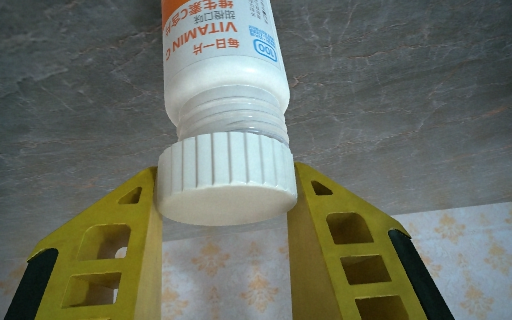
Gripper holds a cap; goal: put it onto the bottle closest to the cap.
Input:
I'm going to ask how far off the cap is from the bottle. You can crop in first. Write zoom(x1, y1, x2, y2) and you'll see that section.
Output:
zoom(90, 0, 370, 280)
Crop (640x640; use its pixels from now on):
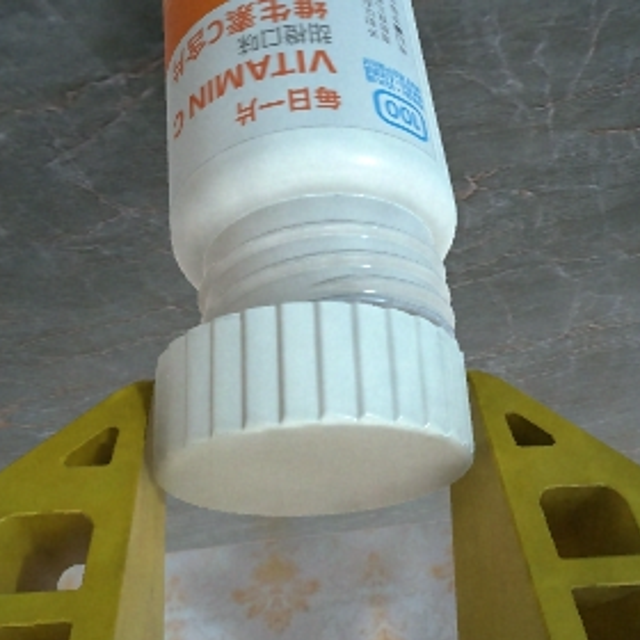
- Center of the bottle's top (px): (332, 365)
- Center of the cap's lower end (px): (312, 374)
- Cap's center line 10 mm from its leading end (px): (315, 443)
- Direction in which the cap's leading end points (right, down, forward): [-0.08, -0.91, 0.41]
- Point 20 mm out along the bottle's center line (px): (349, 500)
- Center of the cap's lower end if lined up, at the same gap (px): (334, 381)
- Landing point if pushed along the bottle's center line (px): (310, 358)
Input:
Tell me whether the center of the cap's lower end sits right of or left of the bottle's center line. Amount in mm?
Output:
Left, 3 mm
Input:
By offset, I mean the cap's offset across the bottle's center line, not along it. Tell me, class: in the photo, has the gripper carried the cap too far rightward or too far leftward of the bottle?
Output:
It has carried it too far leftward.
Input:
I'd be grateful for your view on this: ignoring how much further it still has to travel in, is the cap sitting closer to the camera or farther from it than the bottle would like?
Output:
closer
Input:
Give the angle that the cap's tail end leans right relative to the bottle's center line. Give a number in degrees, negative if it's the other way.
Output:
-4
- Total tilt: 4°
